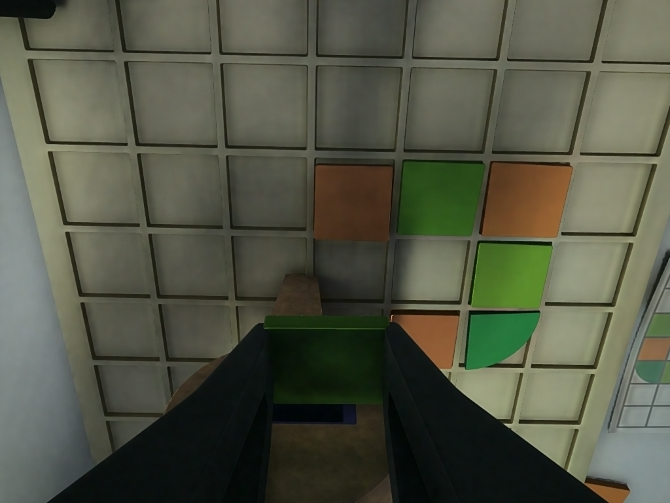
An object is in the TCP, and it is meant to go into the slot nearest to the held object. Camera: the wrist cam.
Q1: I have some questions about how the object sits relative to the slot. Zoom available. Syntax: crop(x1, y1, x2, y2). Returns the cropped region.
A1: crop(150, 183, 470, 503)
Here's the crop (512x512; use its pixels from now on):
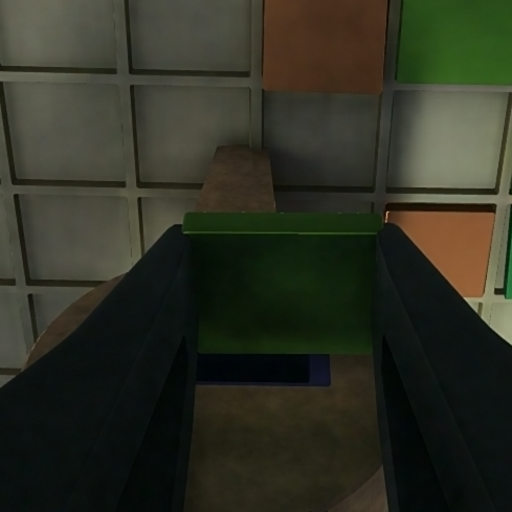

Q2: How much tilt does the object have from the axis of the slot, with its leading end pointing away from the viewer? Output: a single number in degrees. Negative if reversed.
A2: +13

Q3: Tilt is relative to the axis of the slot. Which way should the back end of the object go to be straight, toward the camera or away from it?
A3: Away from the camera, by 13°.

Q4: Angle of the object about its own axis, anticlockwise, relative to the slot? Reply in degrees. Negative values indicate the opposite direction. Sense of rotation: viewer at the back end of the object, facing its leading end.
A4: +1

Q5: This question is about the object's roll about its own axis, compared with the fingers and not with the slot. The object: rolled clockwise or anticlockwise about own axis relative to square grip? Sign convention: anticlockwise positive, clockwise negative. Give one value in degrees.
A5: 0

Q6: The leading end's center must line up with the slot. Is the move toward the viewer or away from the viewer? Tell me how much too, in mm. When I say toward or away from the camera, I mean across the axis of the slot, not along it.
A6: 4 mm away

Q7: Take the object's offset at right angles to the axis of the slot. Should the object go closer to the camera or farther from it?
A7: Farther

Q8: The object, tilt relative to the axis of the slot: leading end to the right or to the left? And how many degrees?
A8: 1 degree right

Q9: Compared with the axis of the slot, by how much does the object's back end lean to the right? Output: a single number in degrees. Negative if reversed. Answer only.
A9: -1

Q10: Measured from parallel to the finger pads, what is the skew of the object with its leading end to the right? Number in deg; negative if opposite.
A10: -1

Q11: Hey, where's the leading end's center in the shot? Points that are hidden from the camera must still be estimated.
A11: (285, 343)

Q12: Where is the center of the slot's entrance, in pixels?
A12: (216, 366)

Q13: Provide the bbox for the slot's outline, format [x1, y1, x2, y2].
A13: [119, 349, 310, 383]

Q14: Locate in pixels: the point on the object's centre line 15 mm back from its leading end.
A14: (286, 278)

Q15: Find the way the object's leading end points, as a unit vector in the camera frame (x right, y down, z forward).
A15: [-0.02, 0.77, 0.64]

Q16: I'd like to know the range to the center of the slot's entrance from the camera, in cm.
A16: 14.0 cm

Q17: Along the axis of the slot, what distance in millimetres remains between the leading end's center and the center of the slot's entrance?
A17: 8 mm

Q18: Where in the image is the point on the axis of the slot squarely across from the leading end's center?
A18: (215, 325)

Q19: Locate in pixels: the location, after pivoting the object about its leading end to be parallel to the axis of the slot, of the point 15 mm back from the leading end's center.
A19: (286, 260)

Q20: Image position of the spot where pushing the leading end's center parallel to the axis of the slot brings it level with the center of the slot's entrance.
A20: (284, 385)
